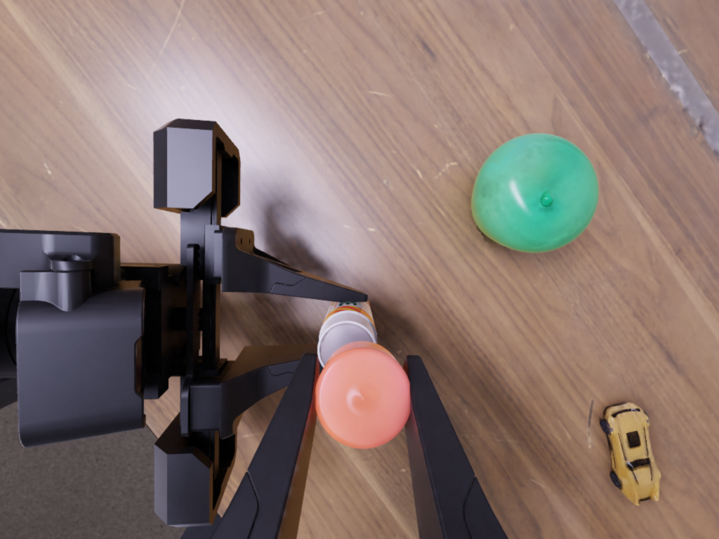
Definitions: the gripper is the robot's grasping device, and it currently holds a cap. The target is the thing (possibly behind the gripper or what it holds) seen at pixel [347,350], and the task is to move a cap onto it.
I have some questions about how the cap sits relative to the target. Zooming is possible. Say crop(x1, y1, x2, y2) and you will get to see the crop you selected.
crop(270, 250, 470, 450)
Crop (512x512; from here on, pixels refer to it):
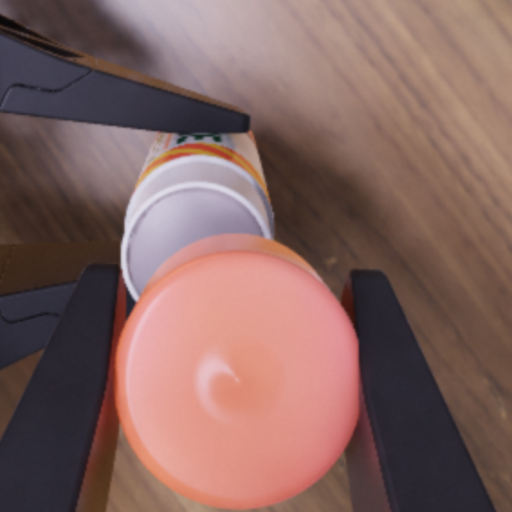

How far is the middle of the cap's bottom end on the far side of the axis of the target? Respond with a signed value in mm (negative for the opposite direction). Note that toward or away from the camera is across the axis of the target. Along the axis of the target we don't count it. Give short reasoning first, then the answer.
Leading end at [235, 338], target at [197, 257]
Gap along the axis ≈ 27.3 mm
Pushed straight on, it lands at [231, 274]
Its miss has a component of 17.4 px away from the camera
Scale that way ≈ 6.1 px/mm
Offset = 17.4 / 6.1 = 2.9 mm
Answer: 2.9

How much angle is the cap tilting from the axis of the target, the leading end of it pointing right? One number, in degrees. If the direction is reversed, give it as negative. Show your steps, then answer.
Leading end at [235, 338]
20 mm back along its center line: [238, 370]
If it were straight, that would be at [239, 405]
The difference has a component of 1.3 px left
At about 9.02 px/mm, that's 1.3 / 9.02 = 0.1 mm
Its tail end leans asin(0.1 / 20) = 0° that way
Answer: 0

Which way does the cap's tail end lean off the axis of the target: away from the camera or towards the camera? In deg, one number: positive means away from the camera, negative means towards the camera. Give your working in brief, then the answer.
Leading end at [235, 338]
20 mm back along its center line: [238, 370]
If it were straight, that would be at [239, 405]
The difference has a component of 33.8 px towards the camera
At about 8.74 px/mm, that's 33.8 / 8.74 = 3.9 mm
Its tail end leans asin(3.9 / 20) = 11° that way, so its leading end points away from the camera
Answer: -11
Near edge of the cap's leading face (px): [235, 233]
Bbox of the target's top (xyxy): [120, 182, 274, 332]
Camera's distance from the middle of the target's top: 15.6 cm
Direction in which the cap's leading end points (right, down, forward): [-0.01, 0.12, 0.99]
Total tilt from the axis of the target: 11°
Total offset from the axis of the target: 6.2 mm
